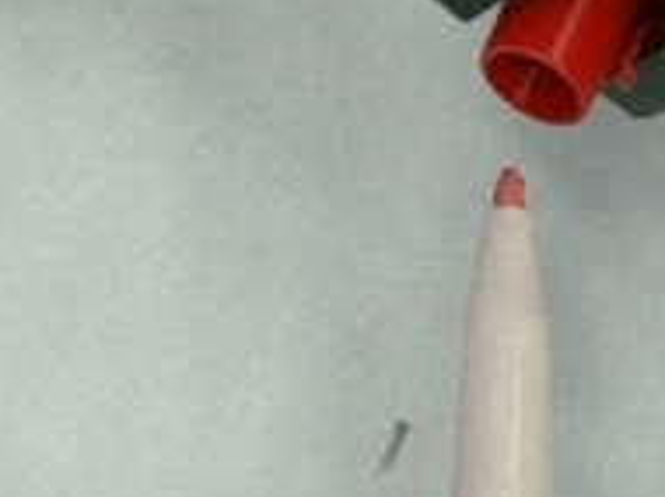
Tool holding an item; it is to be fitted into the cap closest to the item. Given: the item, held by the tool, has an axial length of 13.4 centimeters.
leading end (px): (510, 168)
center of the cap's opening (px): (533, 87)
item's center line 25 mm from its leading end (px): (501, 449)
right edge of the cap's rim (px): (578, 113)
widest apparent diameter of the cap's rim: 105 px
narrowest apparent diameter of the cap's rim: 52 px
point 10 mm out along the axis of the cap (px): (486, 189)
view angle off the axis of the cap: 62.1°
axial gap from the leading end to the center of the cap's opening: 5.6 mm
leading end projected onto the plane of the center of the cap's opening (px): (536, 113)
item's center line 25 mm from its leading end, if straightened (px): (394, 419)
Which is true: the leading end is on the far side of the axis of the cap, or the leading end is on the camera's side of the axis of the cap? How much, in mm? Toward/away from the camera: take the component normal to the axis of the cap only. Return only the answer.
far side, 3.7 mm
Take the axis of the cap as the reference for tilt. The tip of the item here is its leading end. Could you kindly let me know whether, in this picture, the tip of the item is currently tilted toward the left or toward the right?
The tip is tilted toward the left.
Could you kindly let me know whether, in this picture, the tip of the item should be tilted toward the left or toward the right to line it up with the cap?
The tip should be tilted toward the right.
